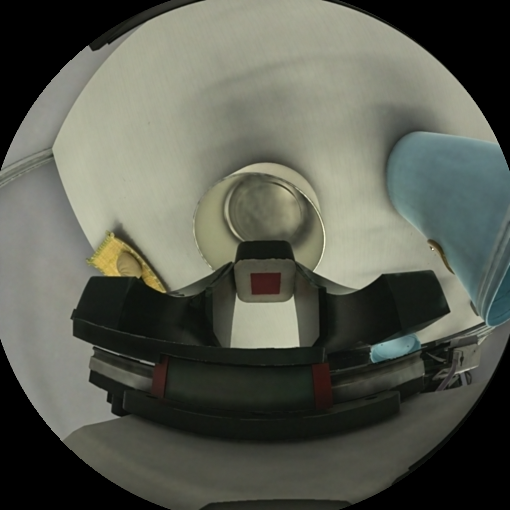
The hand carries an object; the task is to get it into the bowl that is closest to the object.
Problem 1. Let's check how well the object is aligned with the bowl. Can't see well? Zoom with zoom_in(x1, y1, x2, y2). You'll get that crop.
zoom_in(120, 100, 420, 400)
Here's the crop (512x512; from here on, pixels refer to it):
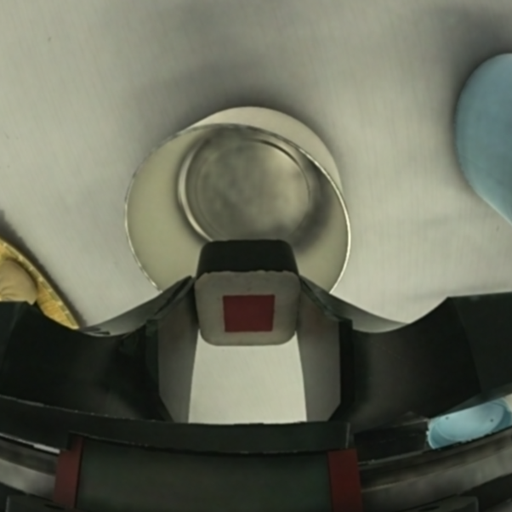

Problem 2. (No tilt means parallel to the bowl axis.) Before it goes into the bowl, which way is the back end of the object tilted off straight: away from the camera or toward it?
The back end is tilted 4° toward the camera.

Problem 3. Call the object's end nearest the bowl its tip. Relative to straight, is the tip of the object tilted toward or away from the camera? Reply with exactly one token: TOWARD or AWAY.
AWAY

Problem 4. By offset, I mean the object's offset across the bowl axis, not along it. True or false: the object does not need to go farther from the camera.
True

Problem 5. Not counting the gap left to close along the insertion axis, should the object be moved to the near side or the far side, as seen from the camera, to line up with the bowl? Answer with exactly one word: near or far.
near

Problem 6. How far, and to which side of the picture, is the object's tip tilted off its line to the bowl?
11° to the left

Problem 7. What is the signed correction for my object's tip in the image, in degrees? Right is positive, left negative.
11°

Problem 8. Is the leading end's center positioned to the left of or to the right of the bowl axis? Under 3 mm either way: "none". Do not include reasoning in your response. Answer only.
right

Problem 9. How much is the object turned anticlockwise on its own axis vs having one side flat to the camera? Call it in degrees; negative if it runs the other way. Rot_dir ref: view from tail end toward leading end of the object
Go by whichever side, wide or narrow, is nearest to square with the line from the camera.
-1

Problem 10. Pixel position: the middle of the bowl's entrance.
(229, 243)

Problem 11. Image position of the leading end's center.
(246, 277)

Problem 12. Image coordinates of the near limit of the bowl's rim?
(267, 134)

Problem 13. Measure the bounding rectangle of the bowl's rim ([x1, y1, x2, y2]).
[126, 127, 346, 326]

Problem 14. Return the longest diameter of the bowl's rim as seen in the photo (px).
226

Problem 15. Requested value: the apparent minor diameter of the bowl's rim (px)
192

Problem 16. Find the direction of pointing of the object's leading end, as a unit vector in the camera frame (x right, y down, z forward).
[0.02, -0.56, 0.83]

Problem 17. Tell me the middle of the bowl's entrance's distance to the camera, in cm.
15.1 cm

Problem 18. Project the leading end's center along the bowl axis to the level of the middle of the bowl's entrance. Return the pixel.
(250, 266)

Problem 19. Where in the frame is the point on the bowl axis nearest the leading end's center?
(224, 253)
